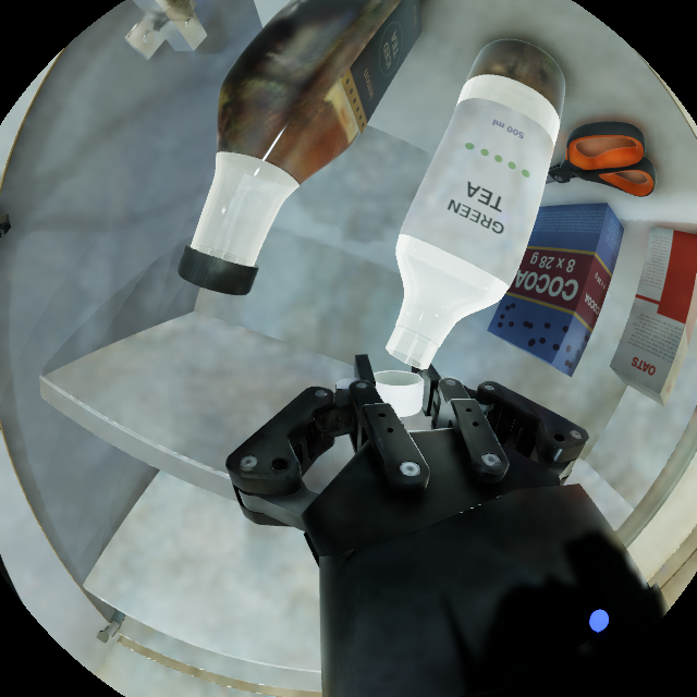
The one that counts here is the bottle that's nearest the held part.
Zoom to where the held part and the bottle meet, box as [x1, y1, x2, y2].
[320, 340, 430, 450]
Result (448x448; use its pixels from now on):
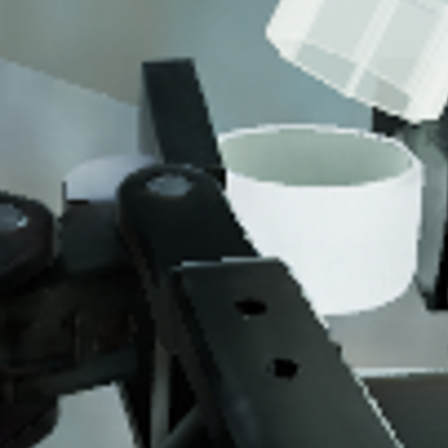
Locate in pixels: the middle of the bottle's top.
(351, 76)
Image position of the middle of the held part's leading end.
(310, 155)
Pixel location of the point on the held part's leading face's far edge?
(323, 126)
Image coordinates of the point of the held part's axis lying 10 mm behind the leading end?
(306, 226)
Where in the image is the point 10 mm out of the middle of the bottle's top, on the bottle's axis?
(317, 142)
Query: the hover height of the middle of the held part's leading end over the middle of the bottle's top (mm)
12.0
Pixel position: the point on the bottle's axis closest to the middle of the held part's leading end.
(310, 155)
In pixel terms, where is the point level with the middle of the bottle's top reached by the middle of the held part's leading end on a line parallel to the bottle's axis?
(351, 76)
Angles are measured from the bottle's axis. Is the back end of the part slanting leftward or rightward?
It slants rightward.
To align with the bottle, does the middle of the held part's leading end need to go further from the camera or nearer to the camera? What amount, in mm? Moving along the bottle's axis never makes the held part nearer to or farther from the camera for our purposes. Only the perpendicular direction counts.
Can't tell exactly from this view: probably between 12.0 mm nearer and 2.0 mm further. A closer look or another angle would help.
